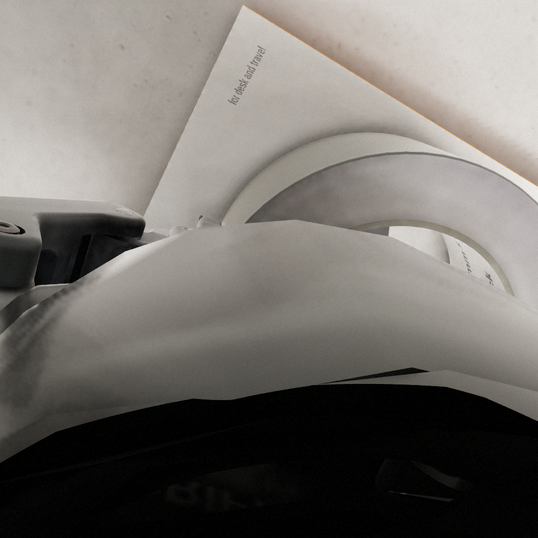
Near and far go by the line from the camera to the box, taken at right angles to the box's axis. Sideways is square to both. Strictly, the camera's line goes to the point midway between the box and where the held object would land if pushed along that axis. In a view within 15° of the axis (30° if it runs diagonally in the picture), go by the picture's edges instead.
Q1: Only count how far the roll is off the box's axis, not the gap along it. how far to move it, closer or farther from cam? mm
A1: farther, 7 mm
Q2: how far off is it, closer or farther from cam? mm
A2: closer, 7 mm
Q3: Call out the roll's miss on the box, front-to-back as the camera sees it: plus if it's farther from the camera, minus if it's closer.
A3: -7 mm
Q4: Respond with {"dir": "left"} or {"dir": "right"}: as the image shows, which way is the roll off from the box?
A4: {"dir": "left"}
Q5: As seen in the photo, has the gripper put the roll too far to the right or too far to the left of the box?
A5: It has put it too far to the left.
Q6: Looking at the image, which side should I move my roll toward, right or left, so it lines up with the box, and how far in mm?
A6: Right, 8 mm
